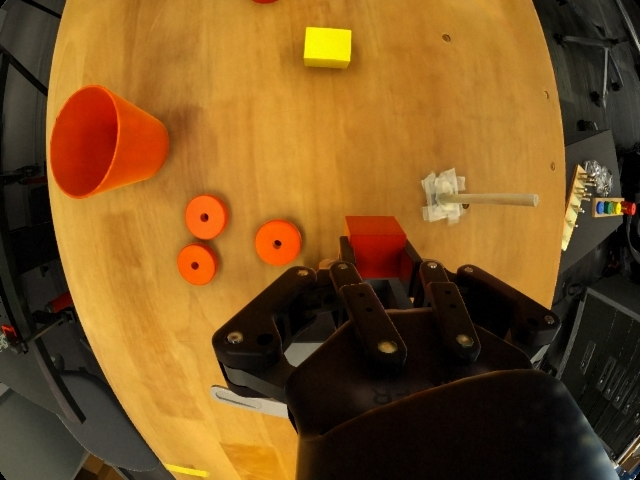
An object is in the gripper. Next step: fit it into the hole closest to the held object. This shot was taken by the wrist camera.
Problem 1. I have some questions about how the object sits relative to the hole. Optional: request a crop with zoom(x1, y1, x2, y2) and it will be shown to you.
zoom(270, 210, 430, 370)
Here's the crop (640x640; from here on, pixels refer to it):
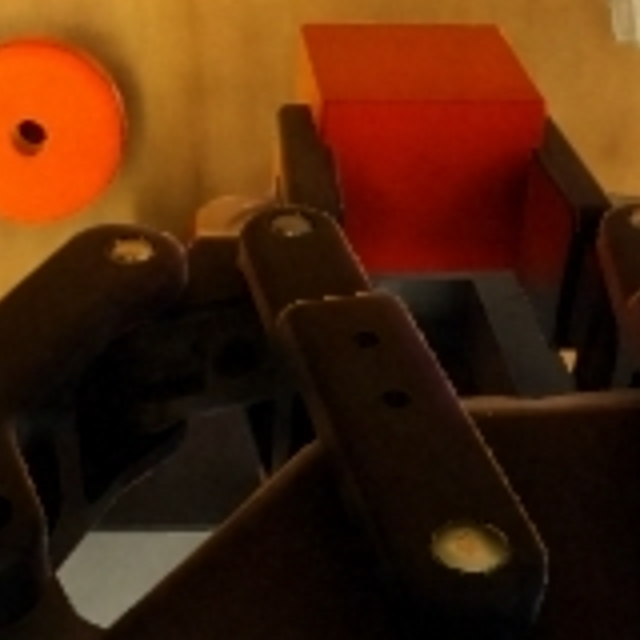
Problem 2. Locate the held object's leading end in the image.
[404, 220]
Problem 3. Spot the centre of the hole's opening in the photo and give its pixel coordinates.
[391, 342]
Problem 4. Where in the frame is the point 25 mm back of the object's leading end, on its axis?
[416, 77]
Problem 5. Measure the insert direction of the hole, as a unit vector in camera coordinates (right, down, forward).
[0.01, 0.91, 0.43]
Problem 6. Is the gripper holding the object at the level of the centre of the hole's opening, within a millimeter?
no
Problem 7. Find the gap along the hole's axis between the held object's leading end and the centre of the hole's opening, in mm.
17.2 mm
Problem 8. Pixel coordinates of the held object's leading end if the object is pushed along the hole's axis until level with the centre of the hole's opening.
[395, 307]
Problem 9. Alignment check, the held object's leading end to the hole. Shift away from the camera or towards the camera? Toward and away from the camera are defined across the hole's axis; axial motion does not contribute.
towards
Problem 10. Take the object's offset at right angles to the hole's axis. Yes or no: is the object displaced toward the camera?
No
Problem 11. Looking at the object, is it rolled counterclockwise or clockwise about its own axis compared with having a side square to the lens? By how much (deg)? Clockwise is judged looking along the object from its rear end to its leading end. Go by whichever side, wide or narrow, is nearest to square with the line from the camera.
counterclockwise, 12 degrees
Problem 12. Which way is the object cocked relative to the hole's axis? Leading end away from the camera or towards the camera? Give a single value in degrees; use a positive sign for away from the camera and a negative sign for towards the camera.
0
